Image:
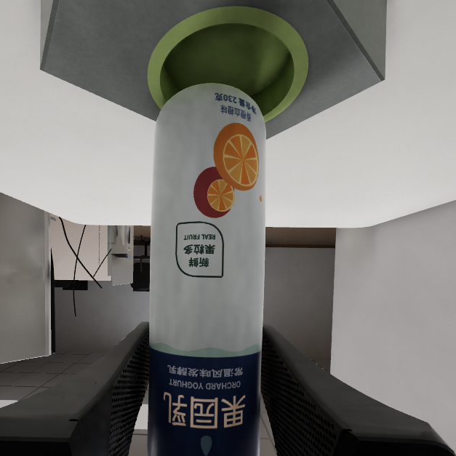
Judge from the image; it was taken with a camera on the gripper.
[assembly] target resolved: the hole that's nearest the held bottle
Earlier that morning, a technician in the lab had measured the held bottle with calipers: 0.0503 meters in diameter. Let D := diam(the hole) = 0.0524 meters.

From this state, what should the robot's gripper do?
Tilt the held bottle's tail end 4.5° away from the camera, pivoting on its leading end. Move the held bottle 6 mm right and 14 mm toward the camera. Then push it straight in.
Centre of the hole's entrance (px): (225, 88)
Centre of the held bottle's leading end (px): (209, 119)
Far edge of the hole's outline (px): (222, 127)
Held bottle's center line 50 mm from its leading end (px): (207, 225)
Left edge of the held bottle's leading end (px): (164, 120)
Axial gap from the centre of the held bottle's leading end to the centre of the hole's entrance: 3 mm
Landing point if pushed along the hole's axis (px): (210, 111)
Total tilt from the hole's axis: 4.5°
